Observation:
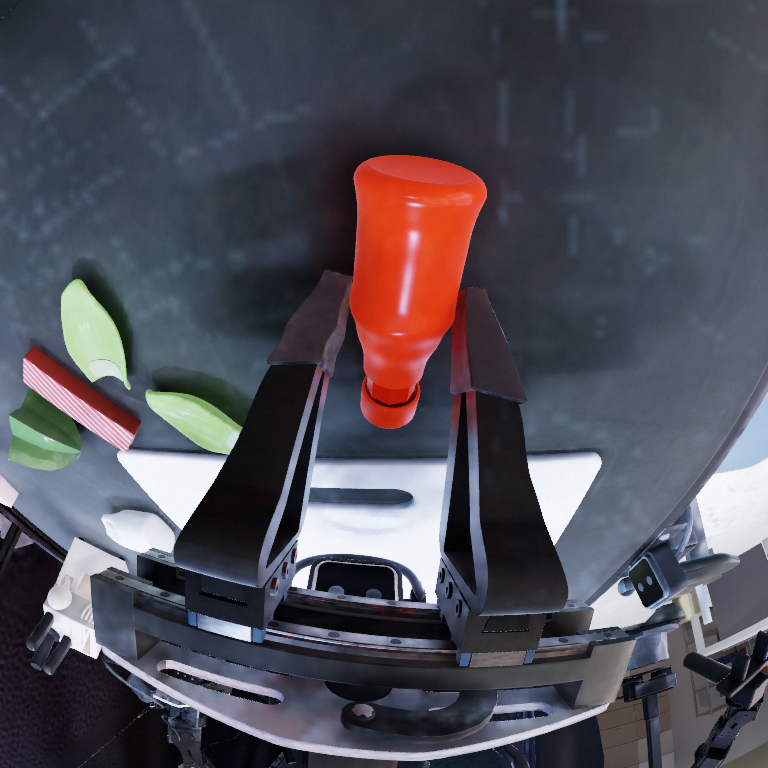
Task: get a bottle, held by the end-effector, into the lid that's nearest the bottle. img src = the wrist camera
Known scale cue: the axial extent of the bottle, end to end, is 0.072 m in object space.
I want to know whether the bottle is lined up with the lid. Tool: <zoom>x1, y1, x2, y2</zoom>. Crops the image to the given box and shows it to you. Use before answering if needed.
<zoom>310, 260, 510, 460</zoom>
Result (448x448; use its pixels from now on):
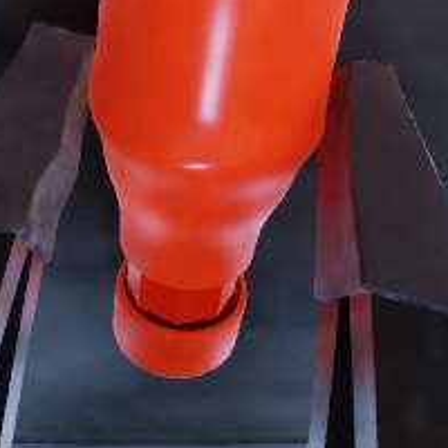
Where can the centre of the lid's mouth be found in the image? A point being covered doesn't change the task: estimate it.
(182, 283)
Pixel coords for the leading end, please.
(180, 284)
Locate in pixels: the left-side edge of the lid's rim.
(126, 273)
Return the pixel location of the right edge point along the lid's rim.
(238, 293)
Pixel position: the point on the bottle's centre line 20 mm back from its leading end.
(196, 181)
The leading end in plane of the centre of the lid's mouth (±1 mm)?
no
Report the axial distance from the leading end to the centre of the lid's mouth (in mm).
4
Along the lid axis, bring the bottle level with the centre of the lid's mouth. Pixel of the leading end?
(177, 300)
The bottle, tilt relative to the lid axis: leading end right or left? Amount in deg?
0.8° right
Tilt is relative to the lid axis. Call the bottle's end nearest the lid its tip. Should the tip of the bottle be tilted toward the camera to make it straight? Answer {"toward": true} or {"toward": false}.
{"toward": false}
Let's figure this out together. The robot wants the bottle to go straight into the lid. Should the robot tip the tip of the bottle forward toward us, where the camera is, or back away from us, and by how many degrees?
Back away from us, 3.4 degrees.
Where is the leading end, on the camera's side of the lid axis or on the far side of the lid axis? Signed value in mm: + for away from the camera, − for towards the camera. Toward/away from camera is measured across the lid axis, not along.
-4
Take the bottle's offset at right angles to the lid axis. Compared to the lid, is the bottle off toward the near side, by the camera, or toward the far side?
Toward the near side, 4 mm.
